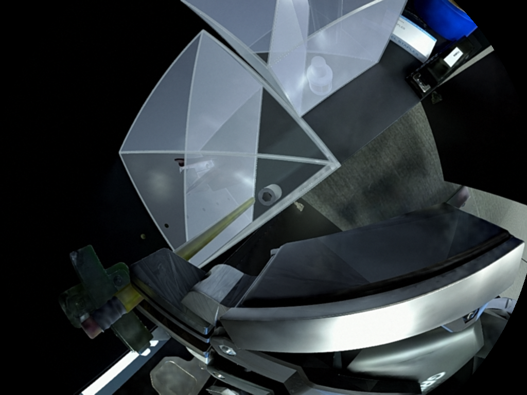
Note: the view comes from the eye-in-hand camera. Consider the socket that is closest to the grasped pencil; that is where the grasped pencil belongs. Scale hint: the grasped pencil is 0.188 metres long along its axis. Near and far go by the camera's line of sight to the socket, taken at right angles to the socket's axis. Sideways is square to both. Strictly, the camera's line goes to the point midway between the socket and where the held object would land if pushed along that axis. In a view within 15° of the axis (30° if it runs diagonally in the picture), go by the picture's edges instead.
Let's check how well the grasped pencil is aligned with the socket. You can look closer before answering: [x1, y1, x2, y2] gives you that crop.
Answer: [210, 140, 310, 240]
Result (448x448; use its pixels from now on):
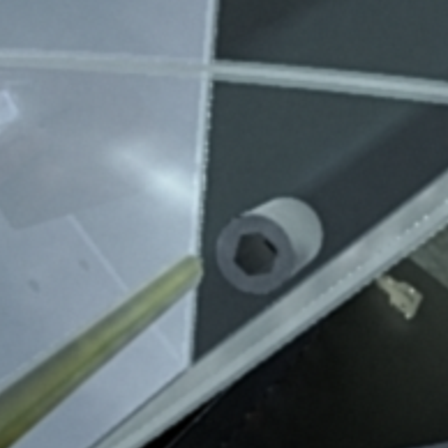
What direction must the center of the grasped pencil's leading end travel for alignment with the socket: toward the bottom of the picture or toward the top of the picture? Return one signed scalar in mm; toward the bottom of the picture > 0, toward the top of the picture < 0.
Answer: +6
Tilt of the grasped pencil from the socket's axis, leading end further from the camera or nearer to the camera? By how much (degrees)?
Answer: Further, 3 degrees
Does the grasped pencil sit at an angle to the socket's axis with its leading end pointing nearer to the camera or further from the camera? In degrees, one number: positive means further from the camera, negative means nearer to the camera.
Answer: +3
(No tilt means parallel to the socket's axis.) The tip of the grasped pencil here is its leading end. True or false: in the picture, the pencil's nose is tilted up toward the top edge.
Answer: True
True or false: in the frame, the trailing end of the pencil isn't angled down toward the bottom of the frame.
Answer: False
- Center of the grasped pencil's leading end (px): (201, 259)
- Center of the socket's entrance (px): (254, 254)
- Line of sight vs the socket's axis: 21 degrees
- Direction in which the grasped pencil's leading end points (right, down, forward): [0.25, -0.22, 0.94]
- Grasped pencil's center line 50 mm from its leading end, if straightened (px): (108, 310)
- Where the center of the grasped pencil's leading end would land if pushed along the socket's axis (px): (243, 236)
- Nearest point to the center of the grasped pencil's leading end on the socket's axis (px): (213, 280)
